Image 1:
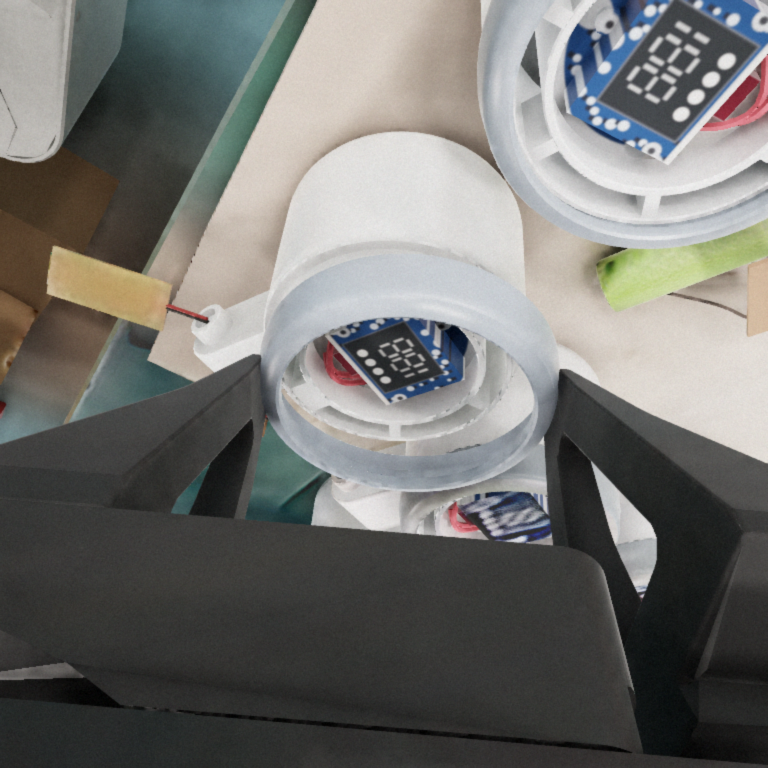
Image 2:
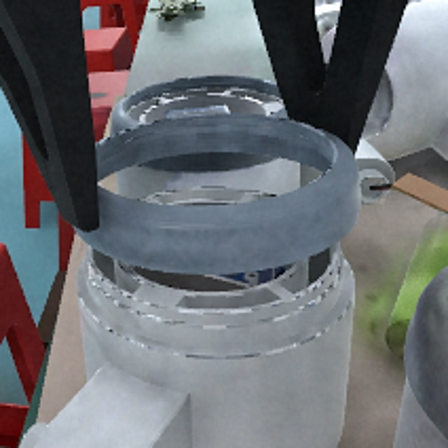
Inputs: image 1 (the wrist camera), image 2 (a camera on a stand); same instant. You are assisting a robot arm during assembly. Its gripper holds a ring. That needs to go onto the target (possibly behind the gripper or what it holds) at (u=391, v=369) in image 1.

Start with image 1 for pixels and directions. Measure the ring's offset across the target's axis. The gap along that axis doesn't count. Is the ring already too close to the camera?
Yes
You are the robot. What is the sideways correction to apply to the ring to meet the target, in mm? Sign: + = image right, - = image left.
-3.6 mm
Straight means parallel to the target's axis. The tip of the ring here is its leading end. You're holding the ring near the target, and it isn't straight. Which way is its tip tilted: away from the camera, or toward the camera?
away
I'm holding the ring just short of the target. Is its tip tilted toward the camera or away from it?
Away from the camera.
